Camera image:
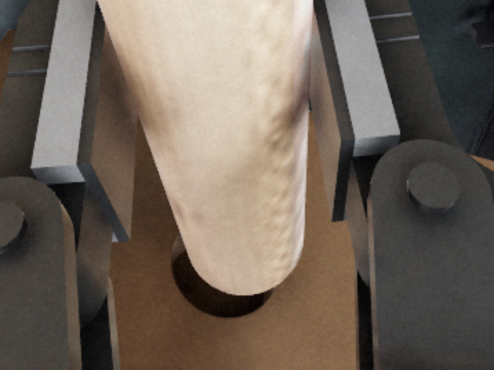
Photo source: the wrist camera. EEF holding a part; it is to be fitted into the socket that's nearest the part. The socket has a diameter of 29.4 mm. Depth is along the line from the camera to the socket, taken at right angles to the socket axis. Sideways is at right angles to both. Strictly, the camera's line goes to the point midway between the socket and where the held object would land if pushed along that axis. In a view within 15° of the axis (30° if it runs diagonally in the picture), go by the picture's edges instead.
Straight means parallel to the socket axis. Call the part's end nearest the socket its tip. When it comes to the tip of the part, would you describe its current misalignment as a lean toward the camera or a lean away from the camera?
Away
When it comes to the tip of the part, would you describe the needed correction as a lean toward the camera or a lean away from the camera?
Toward
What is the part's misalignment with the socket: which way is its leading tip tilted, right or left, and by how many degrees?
Right, 11 degrees
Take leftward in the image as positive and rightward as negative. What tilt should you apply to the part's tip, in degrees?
11°
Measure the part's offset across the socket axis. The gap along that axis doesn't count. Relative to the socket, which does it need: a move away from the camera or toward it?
away
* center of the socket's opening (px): [226, 260]
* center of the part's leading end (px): [245, 236]
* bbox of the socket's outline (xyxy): [171, 209, 280, 317]
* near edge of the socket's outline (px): [204, 312]
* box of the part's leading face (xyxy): [187, 183, 303, 296]
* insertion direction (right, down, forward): [-0.19, 0.65, 0.73]
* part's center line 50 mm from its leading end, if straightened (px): [295, 116]
